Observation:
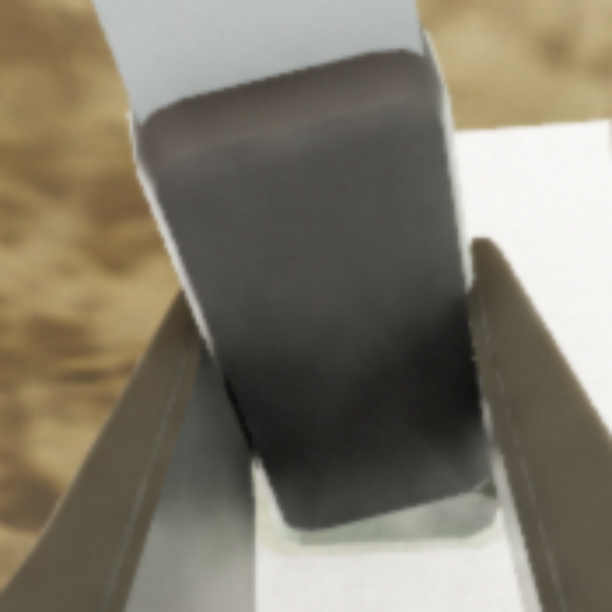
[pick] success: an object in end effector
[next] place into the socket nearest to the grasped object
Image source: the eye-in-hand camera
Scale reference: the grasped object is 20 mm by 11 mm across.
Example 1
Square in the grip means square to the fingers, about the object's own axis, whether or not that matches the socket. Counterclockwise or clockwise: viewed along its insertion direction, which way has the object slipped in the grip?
It has slipped counterclockwise in the grip.
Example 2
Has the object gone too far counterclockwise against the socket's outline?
Yes
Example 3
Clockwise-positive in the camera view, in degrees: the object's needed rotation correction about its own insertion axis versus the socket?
12°
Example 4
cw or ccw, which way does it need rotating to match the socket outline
cw
